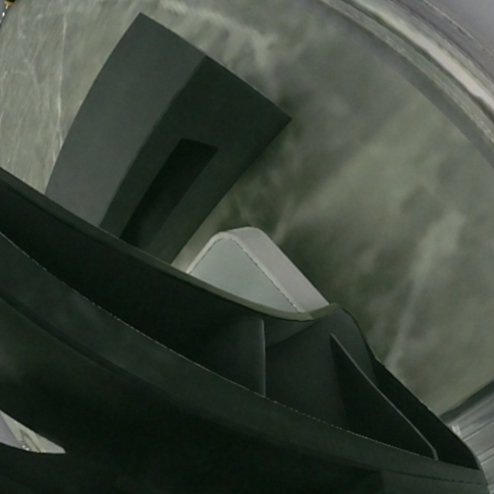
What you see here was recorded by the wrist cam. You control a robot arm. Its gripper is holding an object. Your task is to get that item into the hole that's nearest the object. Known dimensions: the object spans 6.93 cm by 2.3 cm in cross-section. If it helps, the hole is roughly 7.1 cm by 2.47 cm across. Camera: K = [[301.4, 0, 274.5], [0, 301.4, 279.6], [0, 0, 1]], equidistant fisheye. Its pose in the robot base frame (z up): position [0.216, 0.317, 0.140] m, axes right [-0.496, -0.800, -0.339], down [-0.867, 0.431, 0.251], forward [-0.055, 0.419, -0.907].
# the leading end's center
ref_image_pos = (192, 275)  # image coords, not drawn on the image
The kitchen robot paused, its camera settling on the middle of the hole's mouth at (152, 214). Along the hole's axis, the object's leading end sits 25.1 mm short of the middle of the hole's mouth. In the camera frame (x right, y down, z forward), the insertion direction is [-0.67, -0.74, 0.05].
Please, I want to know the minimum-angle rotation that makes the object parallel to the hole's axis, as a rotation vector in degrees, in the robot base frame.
[0, -1, 0]
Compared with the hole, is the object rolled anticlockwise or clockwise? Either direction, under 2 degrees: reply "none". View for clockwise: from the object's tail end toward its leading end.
none
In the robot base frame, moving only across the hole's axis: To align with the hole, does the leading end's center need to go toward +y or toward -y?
-y
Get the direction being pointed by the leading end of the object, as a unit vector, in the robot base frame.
[0.97, 0.24, -0.01]
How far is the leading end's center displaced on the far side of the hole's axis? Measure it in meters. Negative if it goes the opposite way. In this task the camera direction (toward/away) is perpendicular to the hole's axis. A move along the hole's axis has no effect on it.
0.020
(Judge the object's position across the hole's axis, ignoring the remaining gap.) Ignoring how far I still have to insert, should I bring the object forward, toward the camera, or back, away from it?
I should bring it forward.
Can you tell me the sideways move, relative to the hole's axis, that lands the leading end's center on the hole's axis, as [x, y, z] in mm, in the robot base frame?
[3.4, -13.9, 14.4]
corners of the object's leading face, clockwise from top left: (217, 229), (245, 224), (176, 306), (146, 321)
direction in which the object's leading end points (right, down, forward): [-0.67, -0.74, 0.06]
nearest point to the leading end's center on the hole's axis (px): (190, 260)
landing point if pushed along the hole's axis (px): (159, 234)
